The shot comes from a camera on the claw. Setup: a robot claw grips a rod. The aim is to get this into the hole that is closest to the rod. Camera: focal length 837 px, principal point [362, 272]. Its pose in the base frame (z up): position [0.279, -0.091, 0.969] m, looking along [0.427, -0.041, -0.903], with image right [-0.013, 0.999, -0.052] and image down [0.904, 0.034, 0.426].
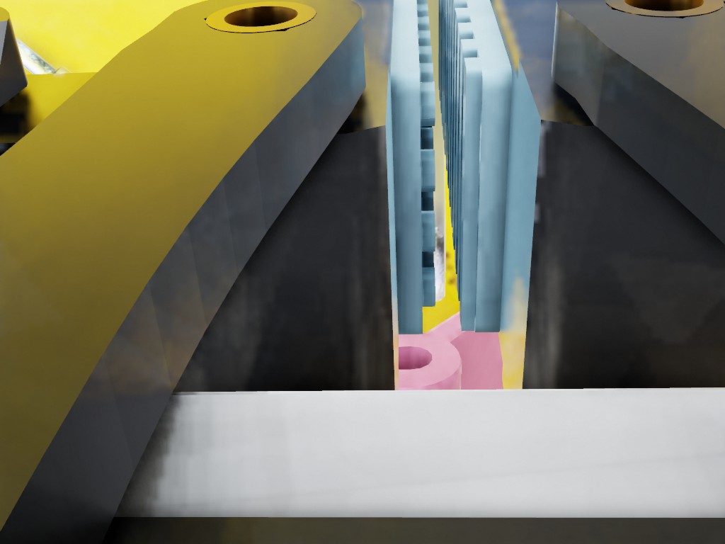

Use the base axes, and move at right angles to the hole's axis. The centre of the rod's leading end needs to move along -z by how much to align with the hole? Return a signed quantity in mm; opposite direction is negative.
3
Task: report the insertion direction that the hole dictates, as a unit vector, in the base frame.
[1.00, 0.04, 0.00]
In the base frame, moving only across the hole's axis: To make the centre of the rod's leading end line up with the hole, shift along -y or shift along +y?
-y
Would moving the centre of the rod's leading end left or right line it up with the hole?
left
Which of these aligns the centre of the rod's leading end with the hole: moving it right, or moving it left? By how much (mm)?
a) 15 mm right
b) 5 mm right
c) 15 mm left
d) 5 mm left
d
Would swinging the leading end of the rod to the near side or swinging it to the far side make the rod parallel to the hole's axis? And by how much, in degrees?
7° to the near side
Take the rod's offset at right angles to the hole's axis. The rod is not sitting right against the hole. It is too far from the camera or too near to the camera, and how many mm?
Too near to the camera, by 3 mm.
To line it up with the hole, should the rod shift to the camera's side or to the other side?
the other side
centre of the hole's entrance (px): [405, 357]
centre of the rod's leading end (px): [434, 297]
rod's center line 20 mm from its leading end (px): [435, 186]
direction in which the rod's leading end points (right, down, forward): [0.04, 0.84, 0.54]
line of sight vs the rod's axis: 56°
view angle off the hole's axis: 59°
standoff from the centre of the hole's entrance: 14 mm
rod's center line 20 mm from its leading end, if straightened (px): [435, 179]
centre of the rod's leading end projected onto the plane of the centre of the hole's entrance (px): [433, 368]
